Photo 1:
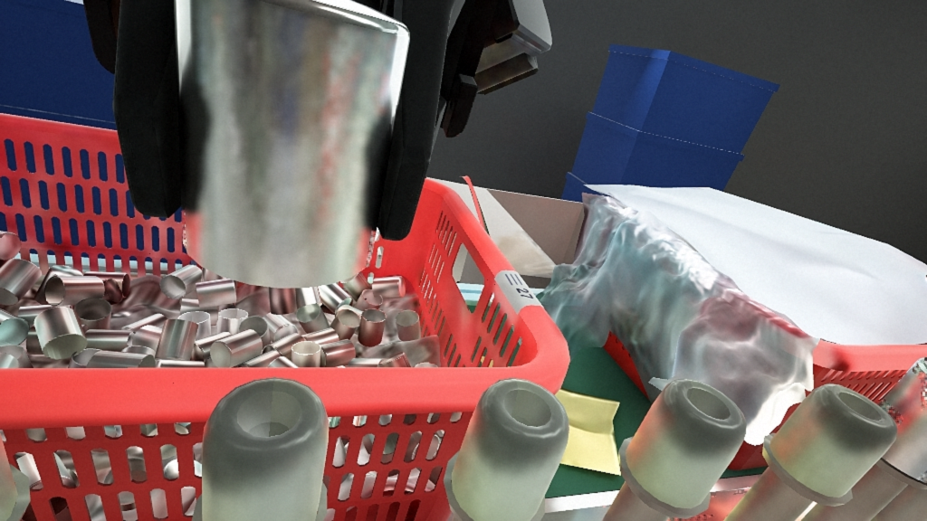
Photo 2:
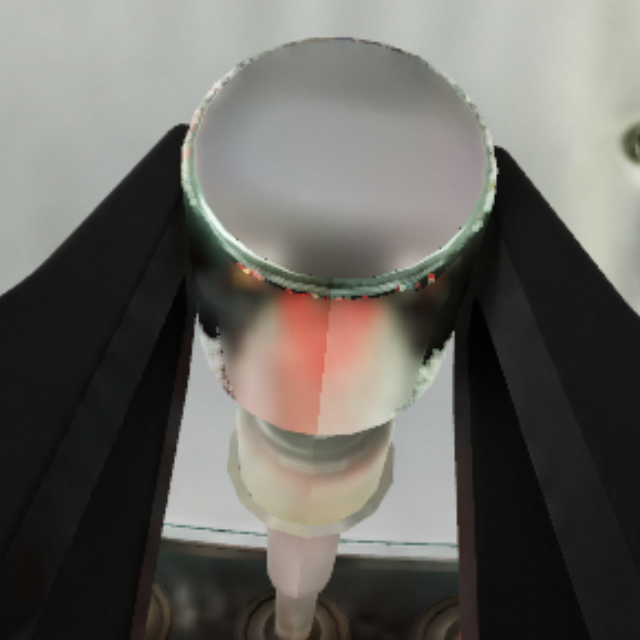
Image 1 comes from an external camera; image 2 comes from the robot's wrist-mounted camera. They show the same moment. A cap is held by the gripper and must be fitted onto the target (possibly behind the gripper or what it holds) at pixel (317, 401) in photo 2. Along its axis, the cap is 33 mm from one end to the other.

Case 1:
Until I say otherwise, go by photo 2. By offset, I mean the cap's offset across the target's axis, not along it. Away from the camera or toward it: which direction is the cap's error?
Toward the camera.
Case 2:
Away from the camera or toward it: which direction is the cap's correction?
Away from the camera.
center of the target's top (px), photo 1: x=270, y=409
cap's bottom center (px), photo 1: x=285, y=240
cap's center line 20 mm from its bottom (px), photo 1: x=295, y=102
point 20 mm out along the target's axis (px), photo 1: x=276, y=313
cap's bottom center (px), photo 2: x=324, y=321
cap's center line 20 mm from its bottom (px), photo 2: x=333, y=226
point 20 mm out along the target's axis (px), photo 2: x=324, y=343
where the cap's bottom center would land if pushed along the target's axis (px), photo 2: x=313, y=416
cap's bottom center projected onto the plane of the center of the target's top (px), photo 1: x=273, y=400
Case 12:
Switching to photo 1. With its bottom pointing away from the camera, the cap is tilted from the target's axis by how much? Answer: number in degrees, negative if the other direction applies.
2
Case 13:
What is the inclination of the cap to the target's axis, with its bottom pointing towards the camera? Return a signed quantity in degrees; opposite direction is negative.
-2
